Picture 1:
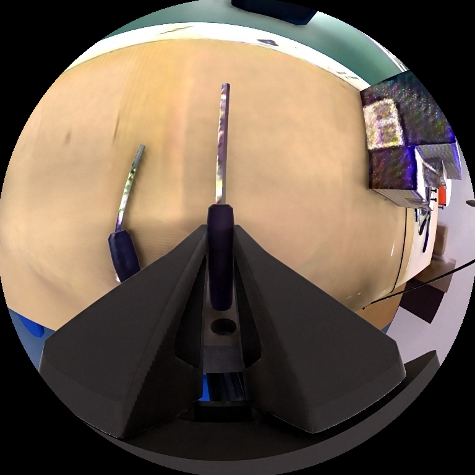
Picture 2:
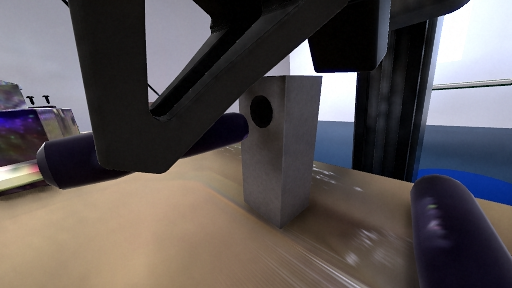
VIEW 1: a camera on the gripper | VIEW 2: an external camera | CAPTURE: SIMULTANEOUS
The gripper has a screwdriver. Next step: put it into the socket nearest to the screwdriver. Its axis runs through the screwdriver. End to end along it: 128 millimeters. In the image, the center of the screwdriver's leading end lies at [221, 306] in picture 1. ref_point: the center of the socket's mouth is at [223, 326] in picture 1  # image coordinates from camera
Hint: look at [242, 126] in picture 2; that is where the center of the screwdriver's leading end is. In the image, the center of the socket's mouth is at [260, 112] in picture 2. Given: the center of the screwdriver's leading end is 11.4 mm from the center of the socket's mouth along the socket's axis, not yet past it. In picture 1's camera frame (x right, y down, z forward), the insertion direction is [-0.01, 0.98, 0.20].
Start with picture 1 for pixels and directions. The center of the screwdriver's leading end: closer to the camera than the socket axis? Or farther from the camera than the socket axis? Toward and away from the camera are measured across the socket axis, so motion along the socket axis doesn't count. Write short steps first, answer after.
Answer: Picture 1: leading end at [221, 306], socket at [223, 326]
Picture 2: leading end at [242, 126], socket at [260, 112]
Let g be the gap along the axis, d the offset away from picture 1's camera, and s the offset to the right in picture 1
s ≈ -0.6 mm
In picture 1 it looks 11.5 mm out along the axis: 0.74 g + 0.67 d = 11.5
In picture 2 it looks 4.6 mm across the axis (down is positive): 0.97 d - 0.23 s = 4.6
Solving: g = 11.4 mm, d = 4.6 mm
Answer: Farther
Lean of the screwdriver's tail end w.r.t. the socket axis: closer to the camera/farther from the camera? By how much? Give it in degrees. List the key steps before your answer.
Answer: If it were straight, the screwdriver would be seen about 55° from end-on
It's seen about 56° from end-on
Its tail end leans 56 - 55 = 1° farther from the camera, so its leading end points closer to the camera
Answer: Farther, 1 degree
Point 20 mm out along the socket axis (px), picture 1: [222, 298]
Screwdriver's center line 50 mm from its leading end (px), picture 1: [220, 216]
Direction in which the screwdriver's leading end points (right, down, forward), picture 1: [-0.02, 0.98, 0.18]
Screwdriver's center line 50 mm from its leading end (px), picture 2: [83, 163]
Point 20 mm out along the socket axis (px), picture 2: [223, 118]
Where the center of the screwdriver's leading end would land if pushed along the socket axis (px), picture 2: [261, 121]
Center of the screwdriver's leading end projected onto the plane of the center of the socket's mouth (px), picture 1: [222, 321]
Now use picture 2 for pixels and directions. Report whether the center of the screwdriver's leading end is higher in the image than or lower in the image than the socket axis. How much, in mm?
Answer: Lower, 4.5 mm
